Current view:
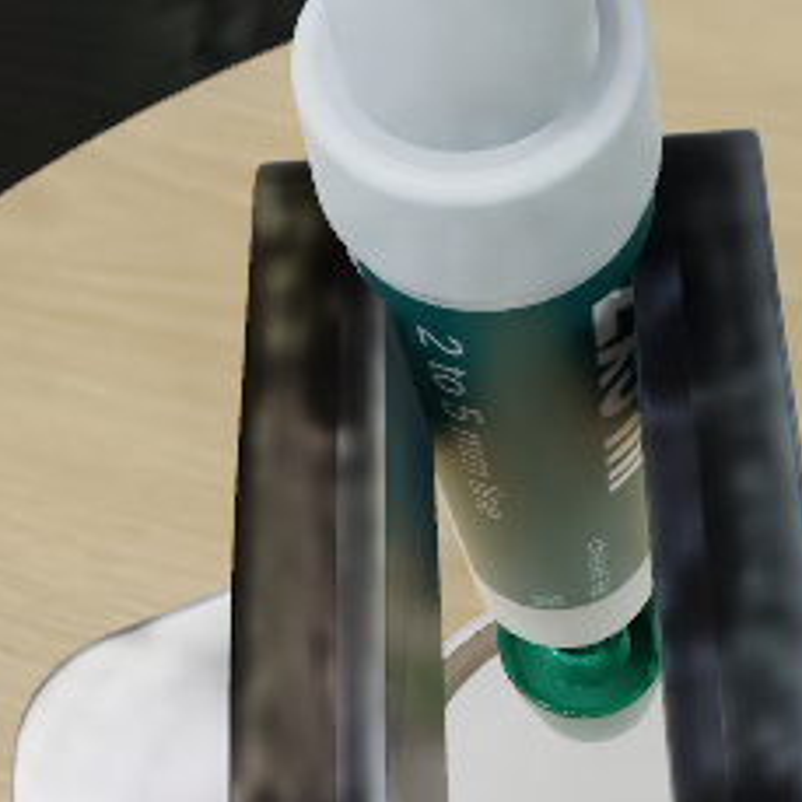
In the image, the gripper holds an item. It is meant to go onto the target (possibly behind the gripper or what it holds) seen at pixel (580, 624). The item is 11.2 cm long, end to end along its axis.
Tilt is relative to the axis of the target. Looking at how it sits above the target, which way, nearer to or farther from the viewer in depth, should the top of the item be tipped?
Away from the viewer

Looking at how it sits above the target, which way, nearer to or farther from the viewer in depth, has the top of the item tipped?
Toward the viewer

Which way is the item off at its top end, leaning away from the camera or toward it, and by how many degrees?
Toward the camera, 4°

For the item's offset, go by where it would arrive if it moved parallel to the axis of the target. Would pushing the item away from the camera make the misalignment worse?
Yes
